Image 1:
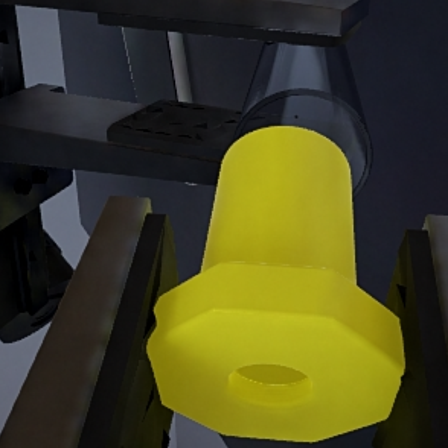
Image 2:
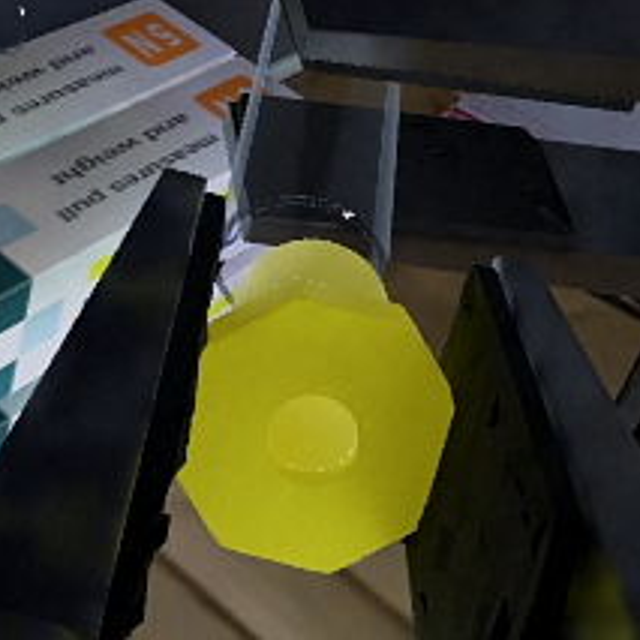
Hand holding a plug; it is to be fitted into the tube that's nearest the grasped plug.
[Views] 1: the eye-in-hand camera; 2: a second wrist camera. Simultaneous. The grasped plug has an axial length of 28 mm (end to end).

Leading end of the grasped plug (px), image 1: (285, 174)
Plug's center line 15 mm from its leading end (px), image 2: (311, 372)
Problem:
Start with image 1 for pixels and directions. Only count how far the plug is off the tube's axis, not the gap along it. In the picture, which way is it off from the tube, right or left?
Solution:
left
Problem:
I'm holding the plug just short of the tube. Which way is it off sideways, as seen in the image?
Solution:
Left.
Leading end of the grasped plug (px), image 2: (310, 312)
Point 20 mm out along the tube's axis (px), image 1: (299, 229)
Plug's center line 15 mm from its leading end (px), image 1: (278, 270)
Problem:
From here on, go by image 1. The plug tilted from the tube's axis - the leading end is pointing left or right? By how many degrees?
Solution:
0°
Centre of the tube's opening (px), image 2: (299, 270)
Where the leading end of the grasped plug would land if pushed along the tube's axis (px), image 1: (286, 156)
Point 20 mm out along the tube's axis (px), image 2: (277, 406)
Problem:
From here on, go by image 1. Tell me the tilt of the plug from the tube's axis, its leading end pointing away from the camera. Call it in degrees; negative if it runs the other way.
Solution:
-20
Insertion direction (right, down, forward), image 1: [0.08, -0.41, 0.91]
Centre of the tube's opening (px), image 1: (301, 158)
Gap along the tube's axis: 6 mm
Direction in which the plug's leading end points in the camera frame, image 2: [-0.02, -0.20, 0.98]
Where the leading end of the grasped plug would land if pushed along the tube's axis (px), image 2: (315, 275)
